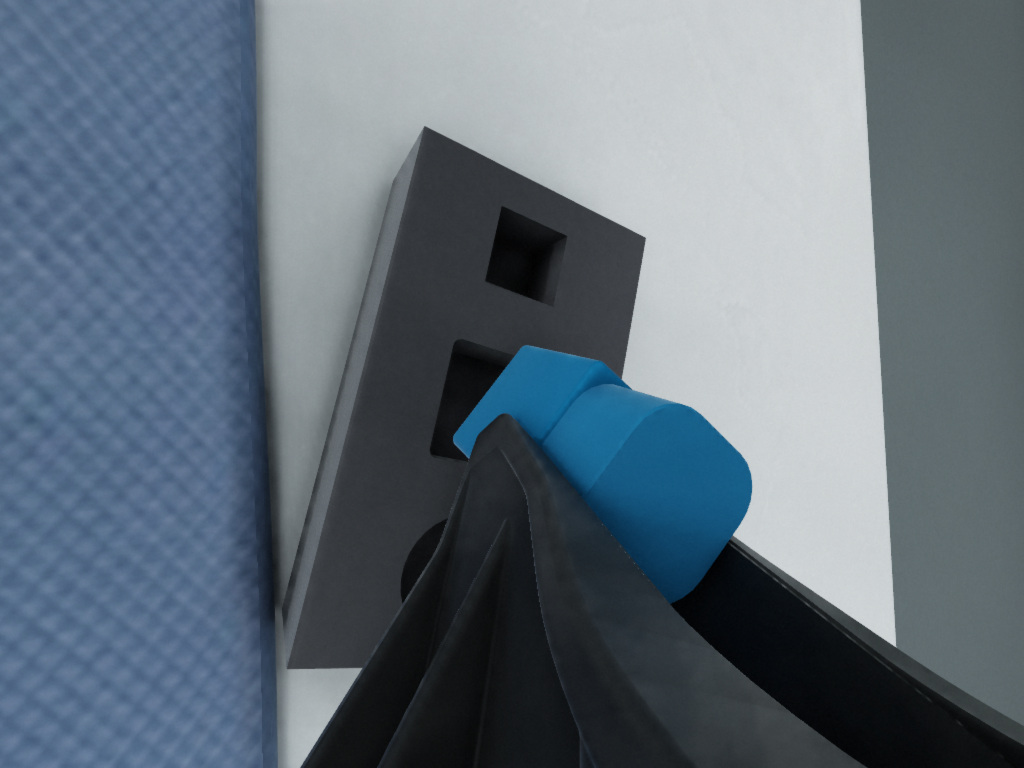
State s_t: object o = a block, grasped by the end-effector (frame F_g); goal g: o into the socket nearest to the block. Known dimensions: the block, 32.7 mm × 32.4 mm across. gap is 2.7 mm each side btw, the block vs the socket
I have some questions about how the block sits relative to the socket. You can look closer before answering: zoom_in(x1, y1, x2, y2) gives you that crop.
zoom_in(400, 210, 850, 660)
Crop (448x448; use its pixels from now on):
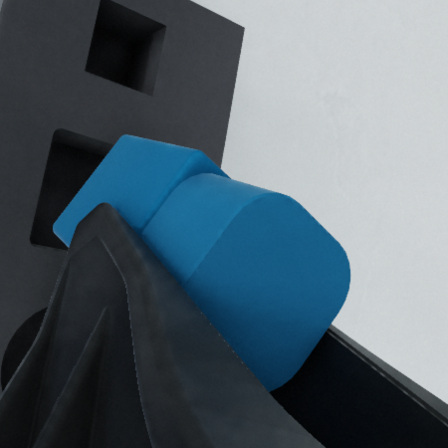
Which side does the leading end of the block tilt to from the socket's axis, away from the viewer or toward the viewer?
Away
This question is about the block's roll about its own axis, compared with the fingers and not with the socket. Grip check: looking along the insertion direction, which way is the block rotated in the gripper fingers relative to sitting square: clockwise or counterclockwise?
Clockwise
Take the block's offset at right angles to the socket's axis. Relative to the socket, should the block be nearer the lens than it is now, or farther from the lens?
Farther
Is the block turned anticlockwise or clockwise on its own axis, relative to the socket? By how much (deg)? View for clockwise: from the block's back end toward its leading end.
23° clockwise
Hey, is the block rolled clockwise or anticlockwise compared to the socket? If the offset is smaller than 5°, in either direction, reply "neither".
Clockwise
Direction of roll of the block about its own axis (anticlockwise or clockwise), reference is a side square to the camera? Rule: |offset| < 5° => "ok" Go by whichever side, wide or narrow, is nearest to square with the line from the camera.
Clockwise
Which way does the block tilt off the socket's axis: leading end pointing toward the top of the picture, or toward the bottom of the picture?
Up
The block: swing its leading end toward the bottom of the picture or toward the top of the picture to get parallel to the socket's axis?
Down
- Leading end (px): [131, 215]
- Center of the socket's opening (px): [95, 198]
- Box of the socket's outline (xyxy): [27, 126, 155, 265]
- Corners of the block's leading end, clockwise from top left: [124, 130], [205, 202], [137, 293], [48, 229]
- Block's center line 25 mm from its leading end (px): [173, 239]
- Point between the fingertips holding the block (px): [155, 236]
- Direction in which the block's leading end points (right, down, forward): [-0.34, -0.14, 0.93]
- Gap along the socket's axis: 27.6 mm
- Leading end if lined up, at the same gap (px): [138, 199]
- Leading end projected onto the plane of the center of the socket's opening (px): [89, 211]
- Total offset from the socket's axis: 4.9 mm
